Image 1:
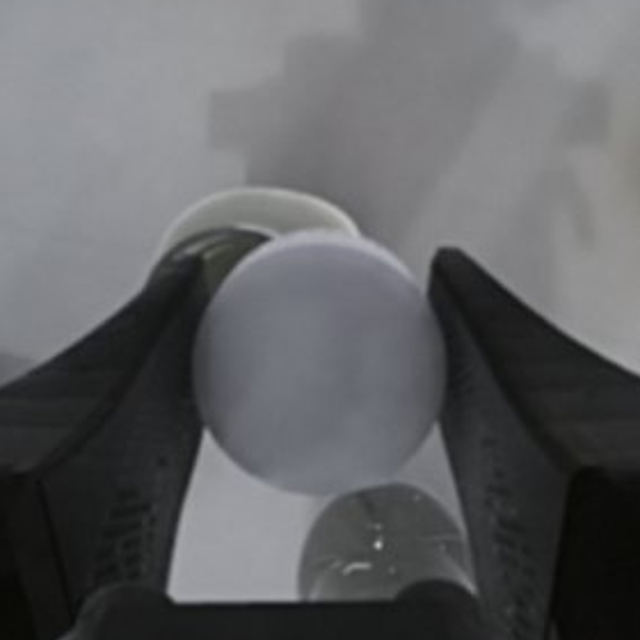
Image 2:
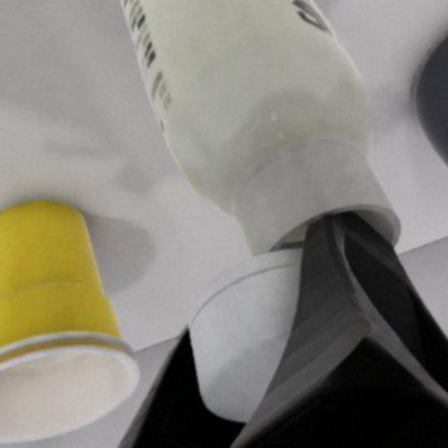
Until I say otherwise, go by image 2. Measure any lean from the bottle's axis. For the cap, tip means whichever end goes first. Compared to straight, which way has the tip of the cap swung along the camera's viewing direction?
Away from the camera
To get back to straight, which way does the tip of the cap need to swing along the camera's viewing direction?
Toward the camera
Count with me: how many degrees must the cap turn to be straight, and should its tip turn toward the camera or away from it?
4.8 degrees, toward the camera.
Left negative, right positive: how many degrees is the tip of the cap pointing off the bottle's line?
4.1°
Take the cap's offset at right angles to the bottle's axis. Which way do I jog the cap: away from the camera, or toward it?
toward
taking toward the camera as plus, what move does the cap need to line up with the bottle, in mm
+5.8 mm
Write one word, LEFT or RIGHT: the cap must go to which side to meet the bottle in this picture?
RIGHT
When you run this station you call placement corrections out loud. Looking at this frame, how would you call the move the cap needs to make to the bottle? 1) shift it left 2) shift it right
2
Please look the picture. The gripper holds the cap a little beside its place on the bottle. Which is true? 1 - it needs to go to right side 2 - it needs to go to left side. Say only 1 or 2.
1
